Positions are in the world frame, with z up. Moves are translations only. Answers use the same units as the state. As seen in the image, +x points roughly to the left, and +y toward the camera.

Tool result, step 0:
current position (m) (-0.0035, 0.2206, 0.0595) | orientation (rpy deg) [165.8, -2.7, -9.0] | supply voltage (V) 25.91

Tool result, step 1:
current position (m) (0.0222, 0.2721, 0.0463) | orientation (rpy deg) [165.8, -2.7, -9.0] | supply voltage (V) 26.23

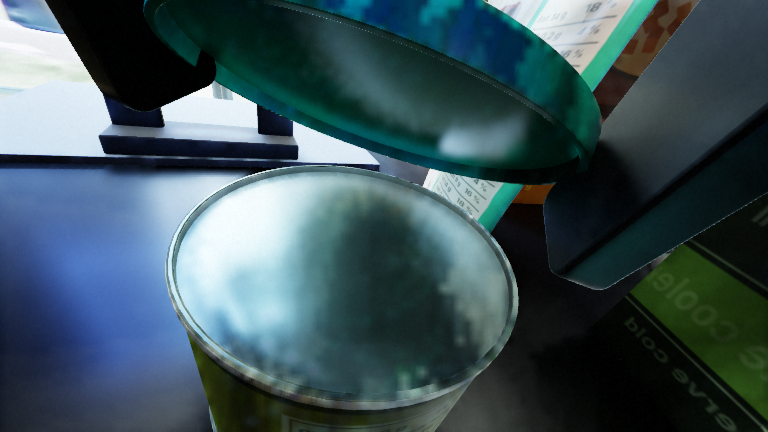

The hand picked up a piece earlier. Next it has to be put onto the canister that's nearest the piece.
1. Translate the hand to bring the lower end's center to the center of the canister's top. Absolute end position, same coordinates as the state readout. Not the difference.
(0.0208, 0.2784, 0.0214)

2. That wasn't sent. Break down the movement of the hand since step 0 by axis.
(0.0257, 0.0515, -0.0132)

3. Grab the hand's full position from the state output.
(0.0222, 0.2721, 0.0463)

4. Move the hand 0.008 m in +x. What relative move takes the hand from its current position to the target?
(0.0080, 0.0000, 0.0000)
